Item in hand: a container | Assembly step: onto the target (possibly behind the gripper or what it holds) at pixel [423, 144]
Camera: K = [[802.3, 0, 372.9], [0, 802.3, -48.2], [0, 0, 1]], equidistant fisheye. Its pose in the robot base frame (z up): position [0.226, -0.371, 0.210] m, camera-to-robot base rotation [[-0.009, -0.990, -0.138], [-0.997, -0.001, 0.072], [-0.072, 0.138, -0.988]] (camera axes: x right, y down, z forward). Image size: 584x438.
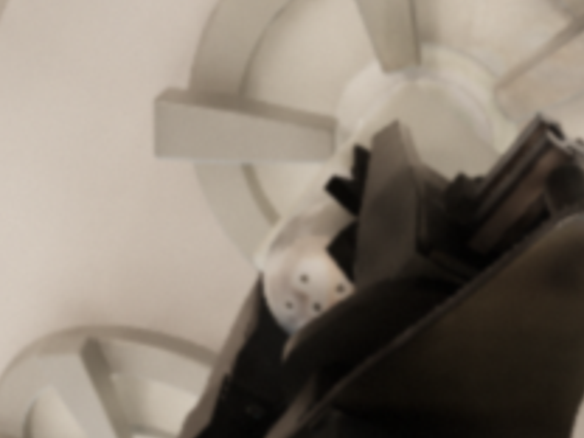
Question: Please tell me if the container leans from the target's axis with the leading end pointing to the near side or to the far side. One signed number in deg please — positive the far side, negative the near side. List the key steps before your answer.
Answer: Leading end at (420, 175)
50 mm back along its center line: (360, 249)
If it were straight, that would be at (415, 280)
The difference has a component of 25.0 px to the near side
At about 4.52 px/mm, that's 25.0 / 4.52 = 5.5 mm
Its rear end leans asin(5.5 / 50) = 6° that way, so its leading end points to the far side
=> 6
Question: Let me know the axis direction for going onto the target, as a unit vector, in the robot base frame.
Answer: [0.00, 0.00, -1.00]
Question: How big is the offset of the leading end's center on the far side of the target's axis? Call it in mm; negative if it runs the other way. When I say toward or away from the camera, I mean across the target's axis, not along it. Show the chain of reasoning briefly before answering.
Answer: Leading end at (420, 175), target at (423, 144)
Gap along the axis ≈ 14.8 mm
Pushed straight on, it lands at (421, 152)
Its miss has a component of 8.1 px to the far side
Scale that way ≈ 3.52 px/mm
Offset = 8.1 / 3.52 = 2.3 mm
=> 2.3
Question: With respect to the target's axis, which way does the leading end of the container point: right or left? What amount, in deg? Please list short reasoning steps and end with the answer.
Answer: Leading end at (420, 175)
50 mm back along its center line: (360, 249)
If it were straight, that would be at (415, 280)
The difference has a component of 56.3 px left
At about 5.36 px/mm, that's 56.3 / 5.36 = 10.5 mm
Its rear end leans asin(10.5 / 50) = 12° that way, so its leading end points right
=> Right, 12°
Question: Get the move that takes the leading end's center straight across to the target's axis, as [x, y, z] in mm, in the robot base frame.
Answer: [2.3, -0.7, 0.0]
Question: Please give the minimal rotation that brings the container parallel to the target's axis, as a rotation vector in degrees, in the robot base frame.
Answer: [12, -7, 0]
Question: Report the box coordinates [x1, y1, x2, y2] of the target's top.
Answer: [354, 78, 492, 206]
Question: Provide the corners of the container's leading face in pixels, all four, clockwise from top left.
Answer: (408, 77), (520, 168), (431, 266), (325, 178)
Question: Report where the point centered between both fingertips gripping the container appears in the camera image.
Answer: (365, 235)
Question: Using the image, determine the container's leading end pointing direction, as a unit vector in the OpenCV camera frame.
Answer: [0.28, -0.02, 0.96]
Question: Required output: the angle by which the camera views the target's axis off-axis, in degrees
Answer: 22°
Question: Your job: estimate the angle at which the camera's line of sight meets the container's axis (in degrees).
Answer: 21°
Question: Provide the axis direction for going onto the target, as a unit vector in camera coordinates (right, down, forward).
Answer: [0.07, -0.14, 0.99]
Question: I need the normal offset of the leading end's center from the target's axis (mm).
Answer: 2.4 mm
